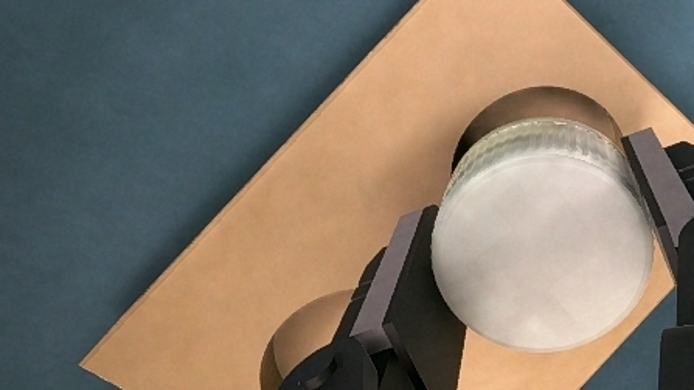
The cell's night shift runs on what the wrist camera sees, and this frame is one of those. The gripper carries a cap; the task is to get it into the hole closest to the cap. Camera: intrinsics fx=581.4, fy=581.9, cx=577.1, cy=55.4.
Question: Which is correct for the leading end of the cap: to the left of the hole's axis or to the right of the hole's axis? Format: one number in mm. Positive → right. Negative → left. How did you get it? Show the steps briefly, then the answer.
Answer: Leading end at (544, 210), hole at (542, 173)
Gap along the axis ≈ 19.9 mm
Pushed straight in, it lands at (532, 174)
Its miss has a component of 10.3 px left
Scale that way ≈ 4.15 px/mm
Offset = 10.3 / 4.15 = 2.5 mm
Final answer: -2.5

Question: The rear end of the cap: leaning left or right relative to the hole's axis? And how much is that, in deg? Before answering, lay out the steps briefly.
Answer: Leading end at (544, 210)
10 mm back along its center line: (544, 234)
If it were straight, that would be at (552, 232)
The difference has a component of 8.4 px left
At about 5.23 px/mm, that's 8.4 / 5.23 = 1.6 mm
Its rear end leans asin(1.6 / 10) = 9° that way, so its leading end points right
Final answer: left, 9 degrees

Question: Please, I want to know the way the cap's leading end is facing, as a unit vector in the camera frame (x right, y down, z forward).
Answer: [-0.05, -0.20, 0.98]

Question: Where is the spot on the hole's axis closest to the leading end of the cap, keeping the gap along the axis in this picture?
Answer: (556, 208)
